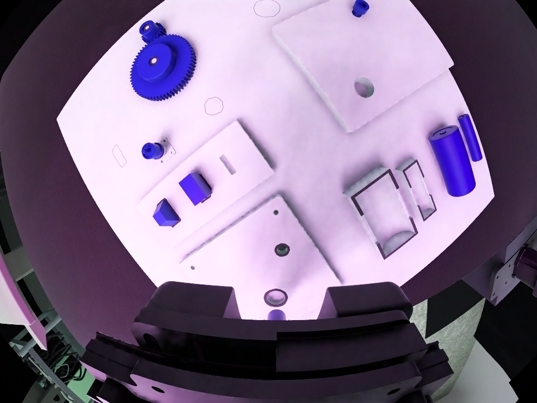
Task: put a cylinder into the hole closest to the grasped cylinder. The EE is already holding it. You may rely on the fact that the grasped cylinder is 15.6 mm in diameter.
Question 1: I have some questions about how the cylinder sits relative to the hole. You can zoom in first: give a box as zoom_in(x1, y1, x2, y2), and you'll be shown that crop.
zoom_in(210, 270, 310, 370)
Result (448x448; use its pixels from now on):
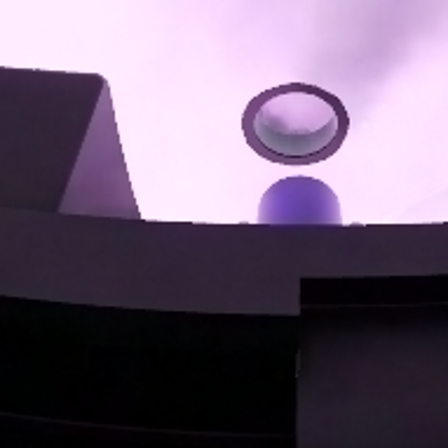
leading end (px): [299, 212]
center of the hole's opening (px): [296, 126]
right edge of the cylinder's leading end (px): [341, 211]
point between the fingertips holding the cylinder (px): [294, 242]
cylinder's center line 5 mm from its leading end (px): [299, 222]
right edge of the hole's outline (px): [338, 125]
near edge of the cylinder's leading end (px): [298, 174]
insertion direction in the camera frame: [0.02, -0.21, 0.98]
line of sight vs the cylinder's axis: 22°
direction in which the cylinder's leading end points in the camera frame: [0.03, 0.14, 0.99]
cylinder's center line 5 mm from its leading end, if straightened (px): [299, 229]
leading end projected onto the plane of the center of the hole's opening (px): [297, 139]
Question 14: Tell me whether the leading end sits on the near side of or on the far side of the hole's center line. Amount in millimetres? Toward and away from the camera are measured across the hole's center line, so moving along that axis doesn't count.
far side, 3.6 mm
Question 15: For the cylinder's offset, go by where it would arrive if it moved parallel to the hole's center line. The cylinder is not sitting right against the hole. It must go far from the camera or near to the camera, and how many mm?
Near to the camera, by 3.6 mm.
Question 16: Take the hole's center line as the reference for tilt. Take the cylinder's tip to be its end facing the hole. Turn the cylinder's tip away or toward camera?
toward
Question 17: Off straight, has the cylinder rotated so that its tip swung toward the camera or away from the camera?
Away from the camera
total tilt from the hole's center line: 20°
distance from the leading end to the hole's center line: 3.6 mm
